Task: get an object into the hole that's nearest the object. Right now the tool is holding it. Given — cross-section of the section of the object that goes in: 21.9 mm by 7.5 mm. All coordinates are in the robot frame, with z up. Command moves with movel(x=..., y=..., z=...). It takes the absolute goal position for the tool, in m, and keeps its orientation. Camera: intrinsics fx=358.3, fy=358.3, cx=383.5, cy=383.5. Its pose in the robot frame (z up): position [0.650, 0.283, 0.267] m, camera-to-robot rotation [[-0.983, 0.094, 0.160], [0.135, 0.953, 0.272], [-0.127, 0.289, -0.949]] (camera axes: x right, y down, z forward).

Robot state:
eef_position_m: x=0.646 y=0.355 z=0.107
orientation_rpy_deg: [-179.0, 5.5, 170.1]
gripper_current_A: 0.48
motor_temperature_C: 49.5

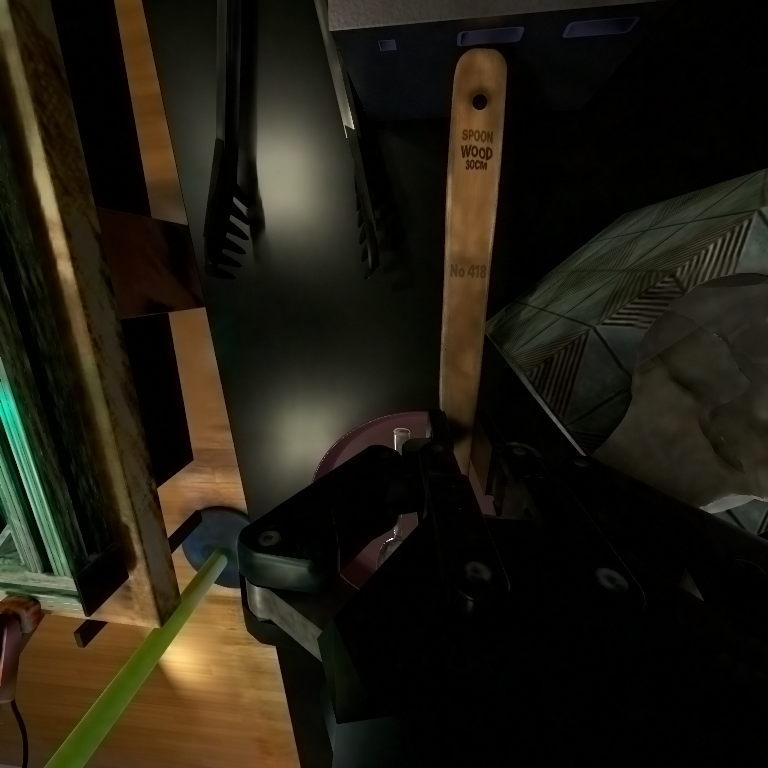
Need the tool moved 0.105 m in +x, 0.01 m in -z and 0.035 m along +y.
movel(x=0.751, y=0.390, z=0.097)
